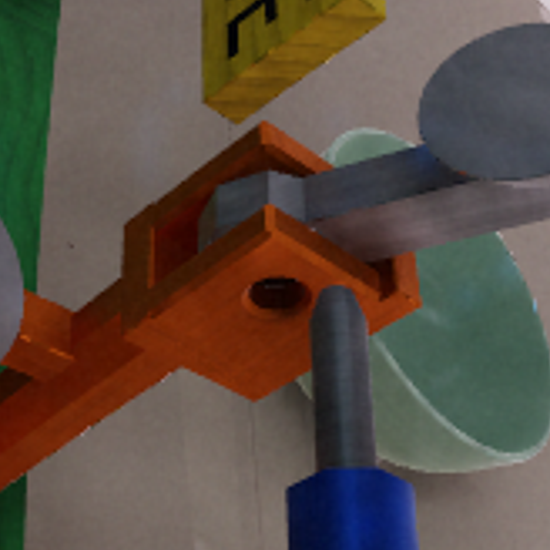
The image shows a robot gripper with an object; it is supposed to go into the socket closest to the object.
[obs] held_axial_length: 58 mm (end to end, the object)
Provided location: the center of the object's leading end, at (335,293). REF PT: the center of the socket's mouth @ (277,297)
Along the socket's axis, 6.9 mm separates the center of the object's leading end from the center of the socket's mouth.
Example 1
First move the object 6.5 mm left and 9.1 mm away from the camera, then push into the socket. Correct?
Yes. It's already straight, so go ahead.
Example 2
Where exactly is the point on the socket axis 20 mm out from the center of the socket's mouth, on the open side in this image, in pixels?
(285,446)
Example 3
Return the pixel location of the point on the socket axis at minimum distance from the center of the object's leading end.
(279,345)
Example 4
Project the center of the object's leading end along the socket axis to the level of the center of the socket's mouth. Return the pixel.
(331,244)
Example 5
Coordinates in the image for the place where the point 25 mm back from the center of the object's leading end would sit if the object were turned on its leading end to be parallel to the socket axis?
(353,502)
